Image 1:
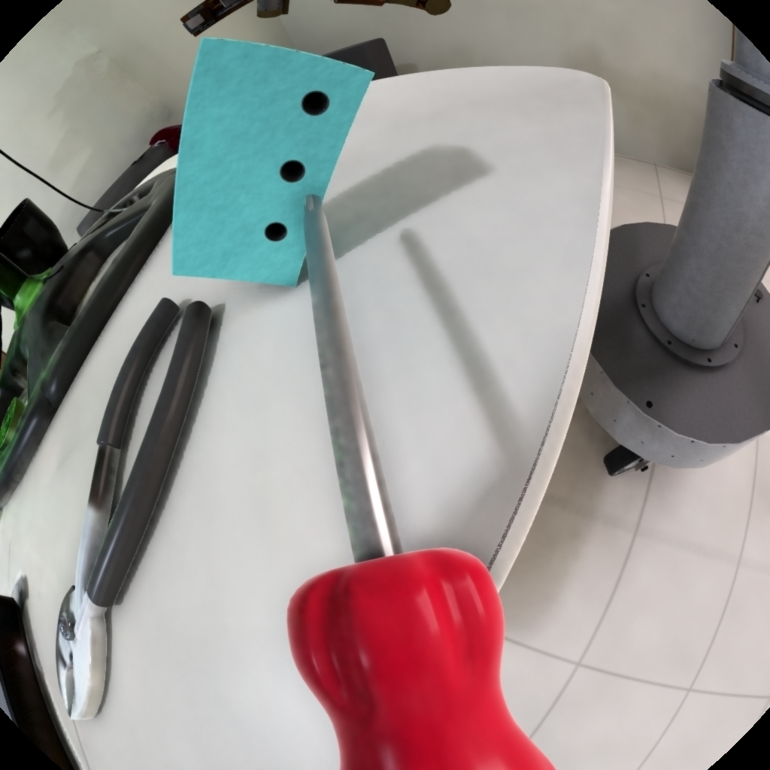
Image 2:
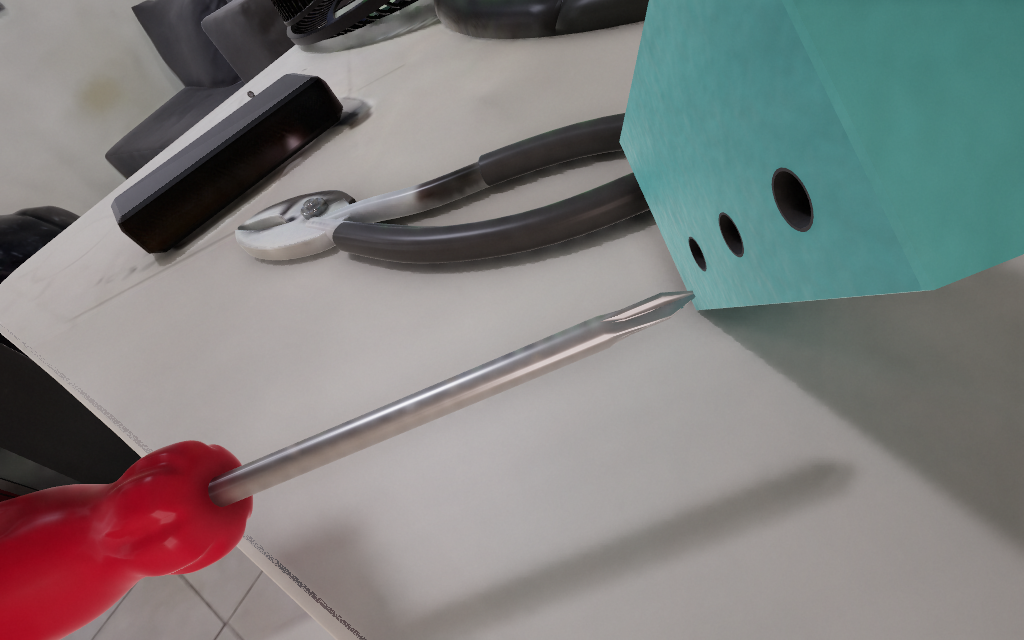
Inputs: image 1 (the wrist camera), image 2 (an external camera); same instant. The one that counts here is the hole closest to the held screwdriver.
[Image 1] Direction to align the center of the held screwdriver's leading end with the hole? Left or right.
Left
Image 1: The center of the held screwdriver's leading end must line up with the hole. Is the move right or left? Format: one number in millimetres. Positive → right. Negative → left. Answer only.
-4.8
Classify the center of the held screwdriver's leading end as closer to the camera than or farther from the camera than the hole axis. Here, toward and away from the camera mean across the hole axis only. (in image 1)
Farther
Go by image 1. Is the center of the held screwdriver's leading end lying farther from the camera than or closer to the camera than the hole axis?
Farther
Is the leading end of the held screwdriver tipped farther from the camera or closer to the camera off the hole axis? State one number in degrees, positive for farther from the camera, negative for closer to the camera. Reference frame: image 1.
1
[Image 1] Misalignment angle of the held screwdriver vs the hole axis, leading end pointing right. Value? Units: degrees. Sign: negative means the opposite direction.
0
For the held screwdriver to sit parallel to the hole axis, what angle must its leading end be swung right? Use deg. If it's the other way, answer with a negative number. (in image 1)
0
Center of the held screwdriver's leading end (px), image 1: [311, 195]
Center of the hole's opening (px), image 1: [292, 171]
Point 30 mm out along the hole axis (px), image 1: [294, 215]
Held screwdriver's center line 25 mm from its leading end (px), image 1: [317, 237]
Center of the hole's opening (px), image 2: [730, 234]
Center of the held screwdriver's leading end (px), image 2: [693, 294]
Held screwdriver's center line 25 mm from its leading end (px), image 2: [553, 352]
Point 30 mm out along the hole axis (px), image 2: [554, 312]
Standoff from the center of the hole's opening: 8.0 mm
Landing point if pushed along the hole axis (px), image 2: [740, 274]
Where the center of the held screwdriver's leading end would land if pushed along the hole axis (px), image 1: [309, 185]
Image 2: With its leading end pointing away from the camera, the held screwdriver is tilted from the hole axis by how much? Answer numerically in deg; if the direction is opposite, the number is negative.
1
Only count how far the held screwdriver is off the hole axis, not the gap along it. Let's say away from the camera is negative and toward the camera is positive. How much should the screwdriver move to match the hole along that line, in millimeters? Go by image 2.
+3.5 mm
